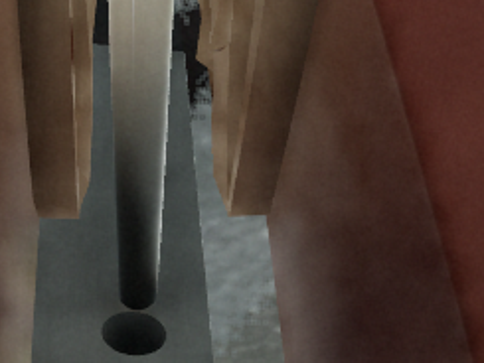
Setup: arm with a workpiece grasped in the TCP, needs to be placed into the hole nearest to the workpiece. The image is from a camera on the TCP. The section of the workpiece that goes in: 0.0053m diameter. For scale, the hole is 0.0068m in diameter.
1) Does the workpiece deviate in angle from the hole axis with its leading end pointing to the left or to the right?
right
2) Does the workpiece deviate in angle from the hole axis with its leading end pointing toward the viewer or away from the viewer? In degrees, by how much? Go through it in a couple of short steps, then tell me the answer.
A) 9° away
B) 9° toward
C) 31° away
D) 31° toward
If it were straight, the workpiece would be seen about 45° from end-on
It's seen about 36° from end-on
Its back end leans 45 - 36 = 9° toward the viewer, so its leading end points away from the viewer
Answer: A
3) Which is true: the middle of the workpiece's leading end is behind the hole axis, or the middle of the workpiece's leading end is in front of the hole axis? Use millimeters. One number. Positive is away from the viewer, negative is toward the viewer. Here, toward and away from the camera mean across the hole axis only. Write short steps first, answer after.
Leading end at (137, 302), hole at (134, 333)
Gap along the axis ≈ 0.3 mm
Pushed straight in, it lands at (137, 304)
Its miss has a component of 28.8 px away from the viewer
Scale that way ≈ 6.16 px/mm
Offset = 28.8 / 6.16 = 4.7 mm
Answer: 4.7
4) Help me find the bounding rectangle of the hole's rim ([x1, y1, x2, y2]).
[101, 311, 166, 355]
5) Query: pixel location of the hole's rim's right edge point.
(166, 337)
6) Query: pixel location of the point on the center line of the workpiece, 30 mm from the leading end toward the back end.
(139, 116)
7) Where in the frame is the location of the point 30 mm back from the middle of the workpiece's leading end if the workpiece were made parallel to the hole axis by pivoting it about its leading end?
(169, 89)
